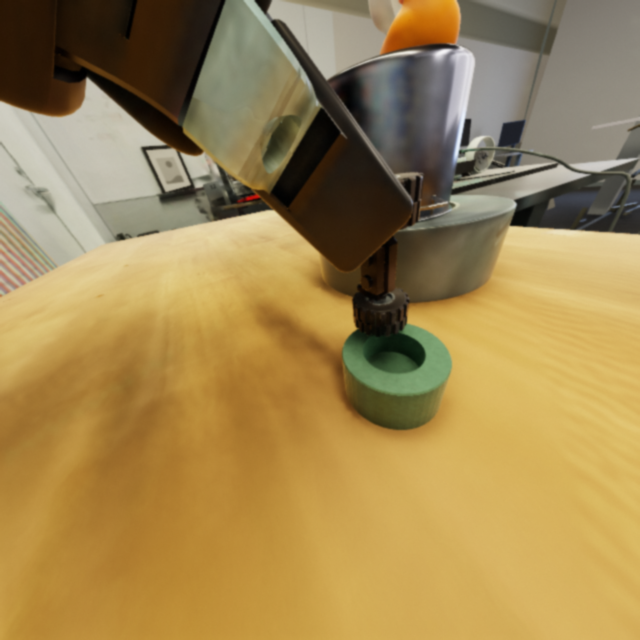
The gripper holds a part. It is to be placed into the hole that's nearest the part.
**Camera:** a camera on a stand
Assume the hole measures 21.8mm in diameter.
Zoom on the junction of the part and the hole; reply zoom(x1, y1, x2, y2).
zoom(290, 210, 490, 410)
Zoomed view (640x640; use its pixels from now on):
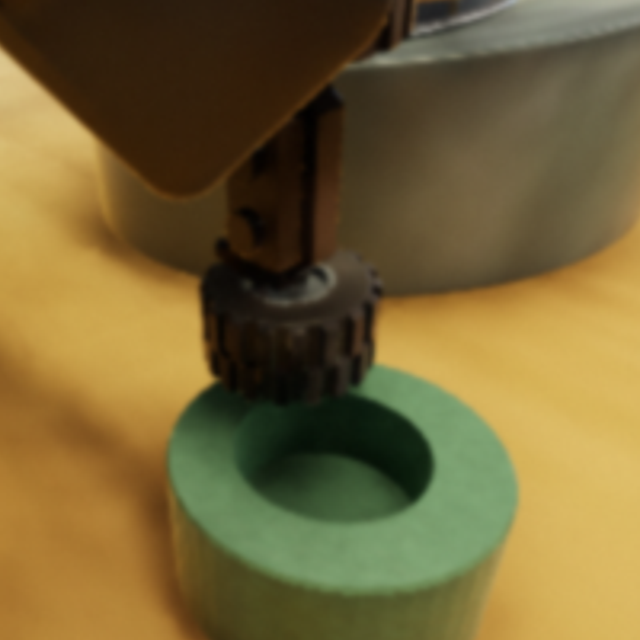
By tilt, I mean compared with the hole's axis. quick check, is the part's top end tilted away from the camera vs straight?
no
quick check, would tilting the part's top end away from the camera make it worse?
no
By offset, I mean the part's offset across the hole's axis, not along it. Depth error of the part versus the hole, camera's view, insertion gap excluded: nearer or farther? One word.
farther
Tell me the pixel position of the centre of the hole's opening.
(328, 449)
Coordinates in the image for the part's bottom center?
(286, 355)
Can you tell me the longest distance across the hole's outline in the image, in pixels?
203 px
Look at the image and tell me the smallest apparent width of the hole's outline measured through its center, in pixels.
130 px
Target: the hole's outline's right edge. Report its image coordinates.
(433, 458)
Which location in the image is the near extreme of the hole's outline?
(328, 522)
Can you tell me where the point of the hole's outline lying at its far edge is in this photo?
(329, 390)
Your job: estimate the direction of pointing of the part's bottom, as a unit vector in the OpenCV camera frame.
[0.16, 0.79, 0.60]
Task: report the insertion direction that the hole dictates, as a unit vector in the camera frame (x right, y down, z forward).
[0.14, 0.82, 0.56]
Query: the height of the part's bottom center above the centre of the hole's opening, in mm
4 mm
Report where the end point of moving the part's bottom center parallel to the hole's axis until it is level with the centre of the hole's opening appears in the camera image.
(285, 382)
